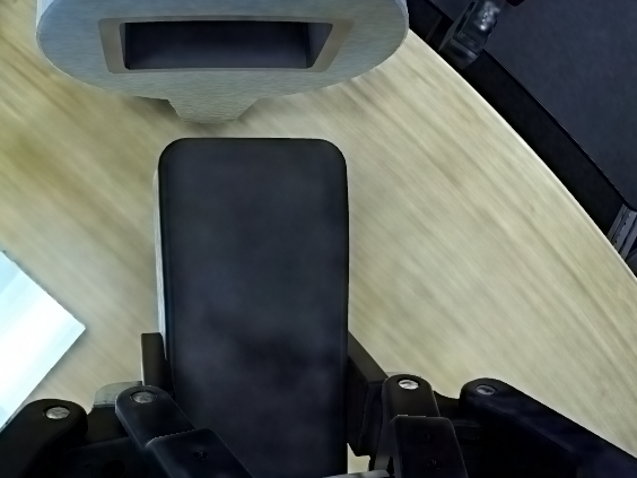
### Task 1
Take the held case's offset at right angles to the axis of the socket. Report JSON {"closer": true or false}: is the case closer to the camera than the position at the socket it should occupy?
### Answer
{"closer": false}
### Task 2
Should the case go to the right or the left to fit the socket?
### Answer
It should go to the left.
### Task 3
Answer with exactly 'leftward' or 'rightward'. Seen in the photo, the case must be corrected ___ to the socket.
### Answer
leftward
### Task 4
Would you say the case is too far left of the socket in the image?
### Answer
No
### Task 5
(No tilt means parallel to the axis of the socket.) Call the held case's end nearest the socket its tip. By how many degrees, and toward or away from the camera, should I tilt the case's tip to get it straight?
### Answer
1.9 degrees, toward the camera.
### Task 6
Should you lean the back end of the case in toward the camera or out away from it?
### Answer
away
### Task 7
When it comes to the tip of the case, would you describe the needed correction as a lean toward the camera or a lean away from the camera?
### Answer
Toward
